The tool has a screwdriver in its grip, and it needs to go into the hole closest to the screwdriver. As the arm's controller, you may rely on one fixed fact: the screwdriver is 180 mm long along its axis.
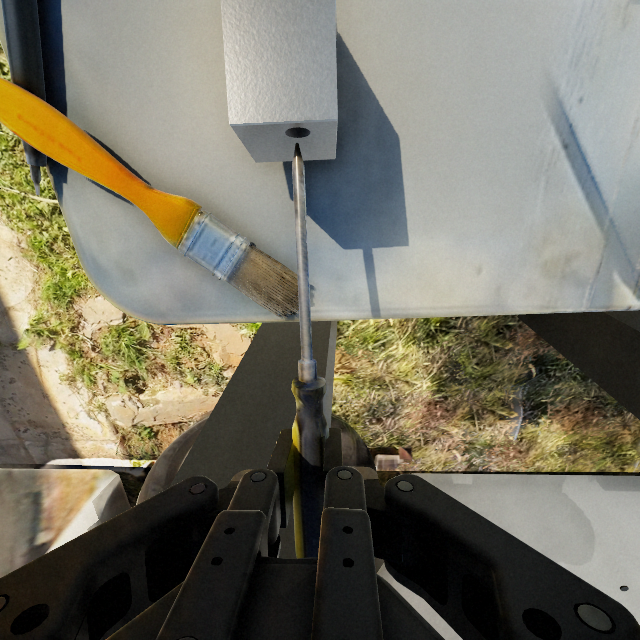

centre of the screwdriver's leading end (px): (297, 143)
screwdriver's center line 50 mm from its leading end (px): (302, 277)
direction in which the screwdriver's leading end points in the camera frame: [-0.03, -0.99, -0.17]
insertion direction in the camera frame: [-0.03, -0.99, -0.15]
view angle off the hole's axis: 69.4°
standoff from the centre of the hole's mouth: 1.6 mm
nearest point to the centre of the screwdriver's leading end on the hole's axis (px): (298, 137)
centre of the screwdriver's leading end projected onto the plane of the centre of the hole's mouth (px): (296, 138)
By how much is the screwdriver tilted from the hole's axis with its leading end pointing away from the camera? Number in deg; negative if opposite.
-1.0
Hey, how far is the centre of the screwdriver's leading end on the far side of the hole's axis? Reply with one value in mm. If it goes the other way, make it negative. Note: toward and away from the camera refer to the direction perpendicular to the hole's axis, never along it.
5.6
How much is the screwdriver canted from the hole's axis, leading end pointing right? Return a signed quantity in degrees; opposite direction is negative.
0.1
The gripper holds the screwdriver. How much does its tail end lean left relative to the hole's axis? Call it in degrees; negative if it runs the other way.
0.1
